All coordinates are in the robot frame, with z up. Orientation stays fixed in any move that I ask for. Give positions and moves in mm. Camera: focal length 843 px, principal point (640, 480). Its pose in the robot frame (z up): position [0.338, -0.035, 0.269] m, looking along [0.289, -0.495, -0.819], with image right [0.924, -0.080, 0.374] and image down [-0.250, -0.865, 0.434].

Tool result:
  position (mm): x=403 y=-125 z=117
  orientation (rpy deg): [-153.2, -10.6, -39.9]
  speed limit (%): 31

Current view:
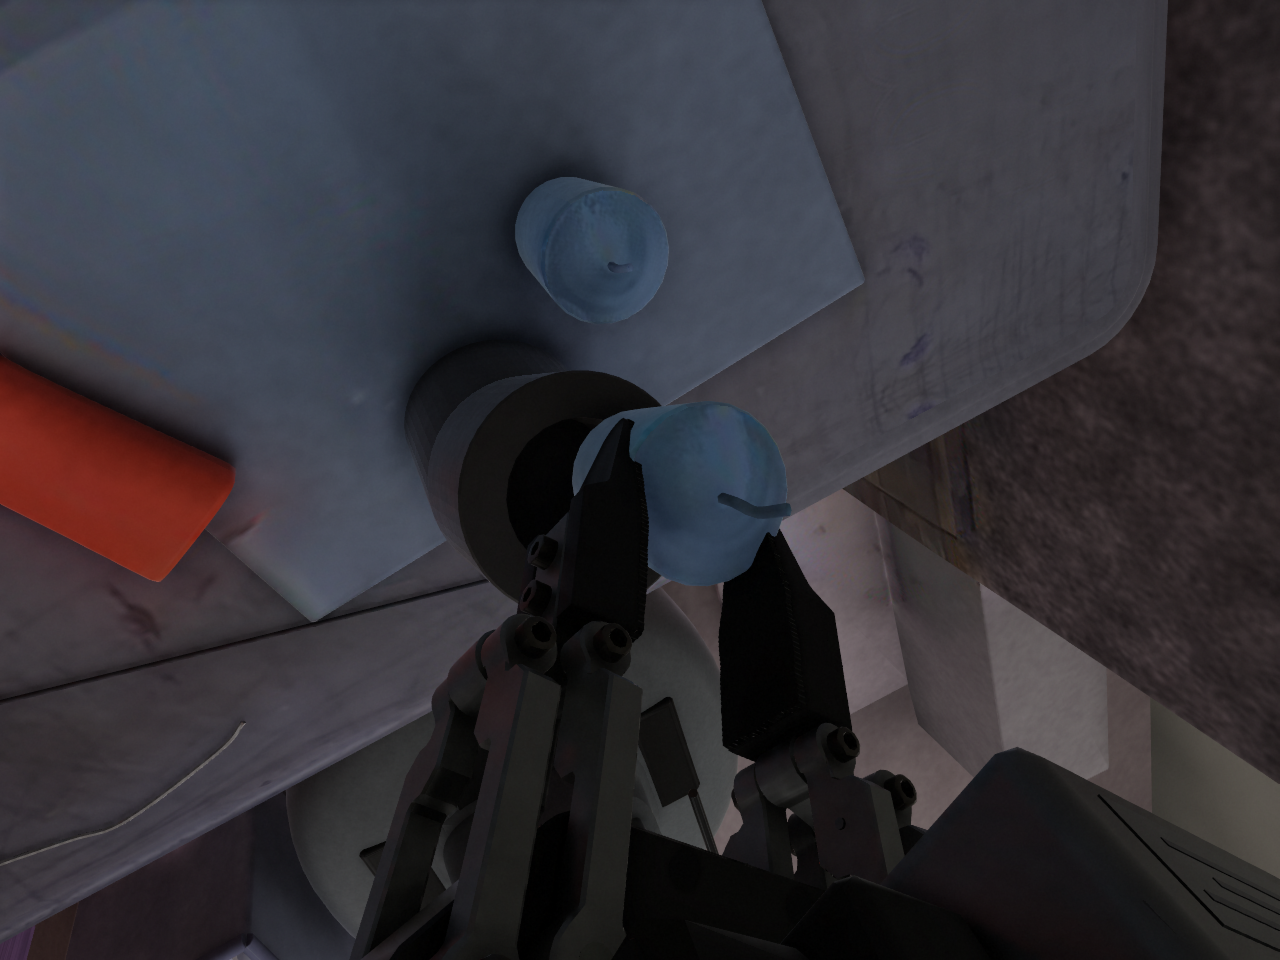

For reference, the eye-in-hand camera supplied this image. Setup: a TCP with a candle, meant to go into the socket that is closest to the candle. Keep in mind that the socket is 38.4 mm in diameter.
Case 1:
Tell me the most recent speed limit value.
31%
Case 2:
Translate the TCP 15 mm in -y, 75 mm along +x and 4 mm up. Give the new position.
x=478 y=-140 z=121
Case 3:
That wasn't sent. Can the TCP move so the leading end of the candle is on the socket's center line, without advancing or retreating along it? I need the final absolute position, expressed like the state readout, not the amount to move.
x=390 y=-126 z=118
